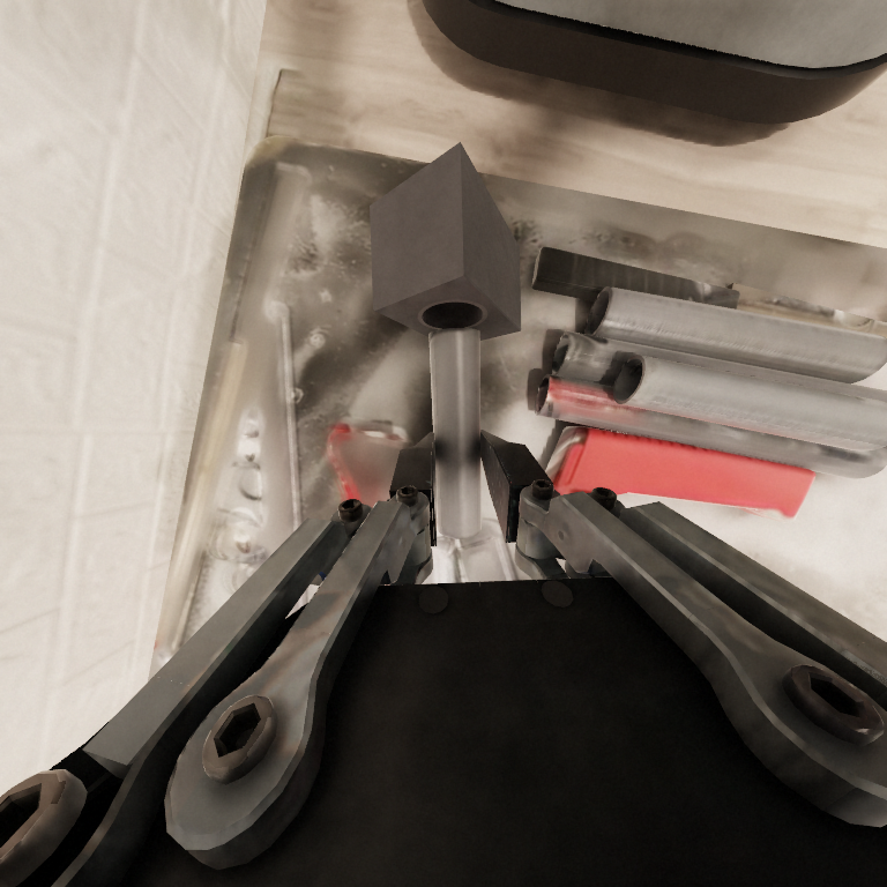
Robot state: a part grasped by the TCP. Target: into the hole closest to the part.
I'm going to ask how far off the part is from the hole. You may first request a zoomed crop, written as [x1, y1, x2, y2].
[330, 230, 640, 540]
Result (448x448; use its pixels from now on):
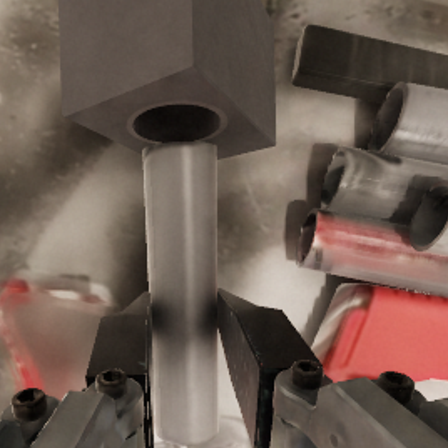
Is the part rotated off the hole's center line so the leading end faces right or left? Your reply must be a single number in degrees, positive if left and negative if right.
0
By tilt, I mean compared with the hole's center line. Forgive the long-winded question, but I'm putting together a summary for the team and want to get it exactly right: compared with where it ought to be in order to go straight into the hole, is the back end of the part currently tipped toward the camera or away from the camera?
Away
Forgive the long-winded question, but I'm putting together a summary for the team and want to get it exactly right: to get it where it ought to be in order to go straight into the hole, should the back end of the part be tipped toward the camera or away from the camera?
Toward
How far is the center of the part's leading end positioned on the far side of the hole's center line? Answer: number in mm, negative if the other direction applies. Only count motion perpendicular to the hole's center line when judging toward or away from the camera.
+1.9
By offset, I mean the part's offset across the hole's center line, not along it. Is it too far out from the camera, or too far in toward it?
Too far out from the camera, 1.9 mm.
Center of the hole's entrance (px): [176, 125]
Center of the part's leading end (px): [179, 149]
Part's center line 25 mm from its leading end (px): [181, 234]
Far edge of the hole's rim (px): [177, 143]
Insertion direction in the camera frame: [-0.03, -1.00, -0.02]
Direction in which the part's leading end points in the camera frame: [-0.04, -0.98, -0.21]
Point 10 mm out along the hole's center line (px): [177, 160]
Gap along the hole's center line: 6.1 mm
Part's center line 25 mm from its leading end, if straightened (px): [181, 233]
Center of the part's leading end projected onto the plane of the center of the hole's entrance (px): [178, 128]
